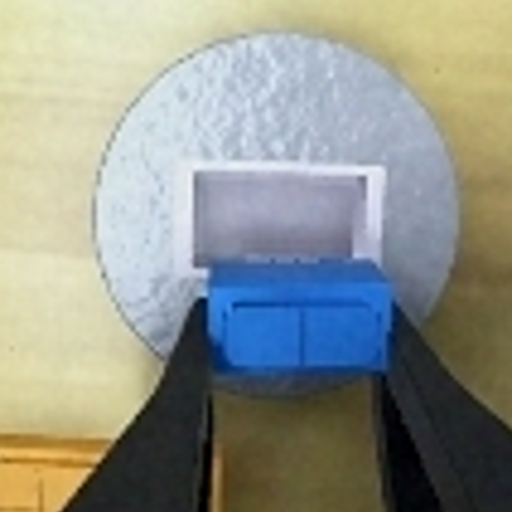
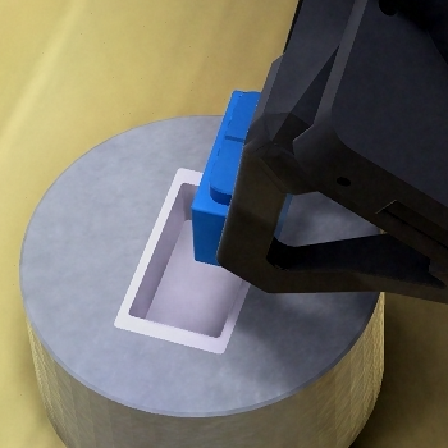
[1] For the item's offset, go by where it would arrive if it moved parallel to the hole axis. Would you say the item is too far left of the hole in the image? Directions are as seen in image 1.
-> No

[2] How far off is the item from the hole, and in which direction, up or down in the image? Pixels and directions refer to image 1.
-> 11.8 mm down

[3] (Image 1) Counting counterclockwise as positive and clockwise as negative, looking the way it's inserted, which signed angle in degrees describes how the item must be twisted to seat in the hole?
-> -2°

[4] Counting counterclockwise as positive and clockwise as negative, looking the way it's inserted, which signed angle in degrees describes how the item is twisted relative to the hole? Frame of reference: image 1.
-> 2°

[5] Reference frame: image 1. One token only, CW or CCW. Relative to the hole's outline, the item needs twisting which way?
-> CW
